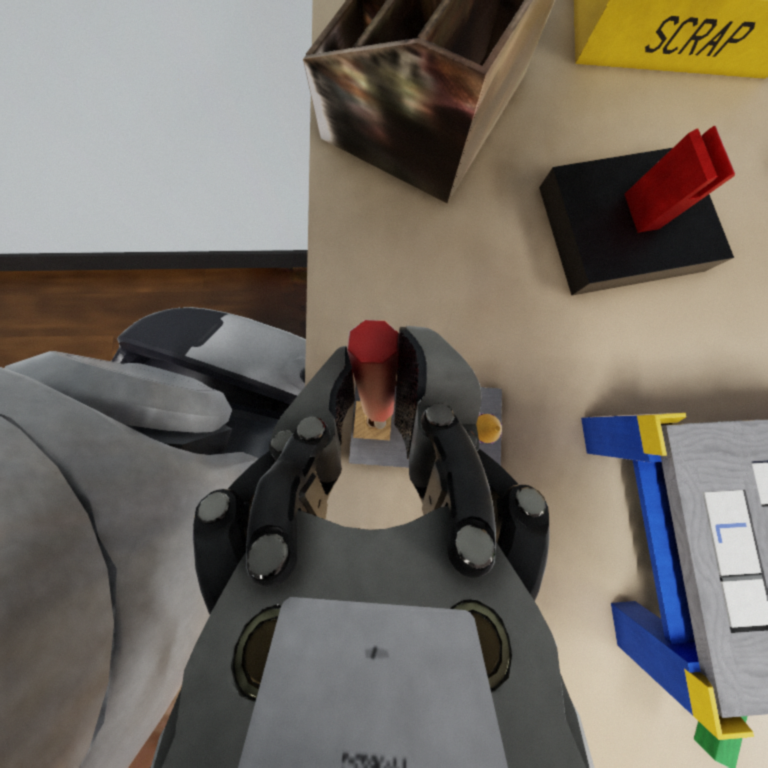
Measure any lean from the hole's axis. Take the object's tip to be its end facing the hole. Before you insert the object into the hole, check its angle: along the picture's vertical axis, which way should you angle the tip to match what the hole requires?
Up
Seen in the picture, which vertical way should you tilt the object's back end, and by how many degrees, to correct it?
Down, 14°
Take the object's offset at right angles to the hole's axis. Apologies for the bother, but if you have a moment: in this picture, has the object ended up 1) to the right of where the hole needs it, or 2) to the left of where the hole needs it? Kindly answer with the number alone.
1
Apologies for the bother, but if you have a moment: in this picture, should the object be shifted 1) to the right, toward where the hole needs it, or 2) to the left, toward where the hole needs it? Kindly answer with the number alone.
2
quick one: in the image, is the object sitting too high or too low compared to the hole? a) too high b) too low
b
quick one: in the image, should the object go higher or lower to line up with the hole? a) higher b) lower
a
